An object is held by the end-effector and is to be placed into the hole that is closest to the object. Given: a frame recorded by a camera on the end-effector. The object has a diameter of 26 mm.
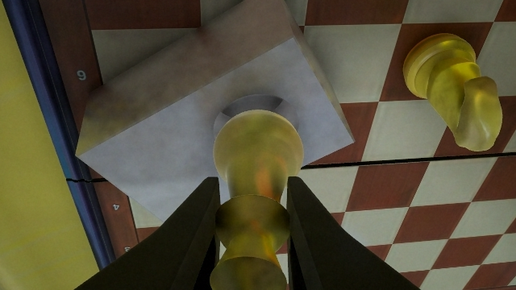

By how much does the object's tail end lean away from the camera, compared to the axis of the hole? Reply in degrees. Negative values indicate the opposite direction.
-11
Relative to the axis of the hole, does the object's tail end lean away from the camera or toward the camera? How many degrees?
11° toward
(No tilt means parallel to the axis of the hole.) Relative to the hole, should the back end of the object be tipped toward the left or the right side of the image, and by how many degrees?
Toward the right side, 9 degrees
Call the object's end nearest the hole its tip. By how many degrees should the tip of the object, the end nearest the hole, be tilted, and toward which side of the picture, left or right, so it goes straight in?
9° to the left
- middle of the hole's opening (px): [256, 128]
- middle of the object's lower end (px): [259, 144]
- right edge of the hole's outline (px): [298, 120]
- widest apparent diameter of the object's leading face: 83 px
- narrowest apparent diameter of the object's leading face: 68 px
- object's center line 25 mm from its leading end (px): [254, 200]
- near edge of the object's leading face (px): [253, 108]
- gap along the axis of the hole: 8 mm
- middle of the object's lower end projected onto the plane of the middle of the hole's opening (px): [255, 127]
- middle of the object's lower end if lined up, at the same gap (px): [259, 145]
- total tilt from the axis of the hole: 14°
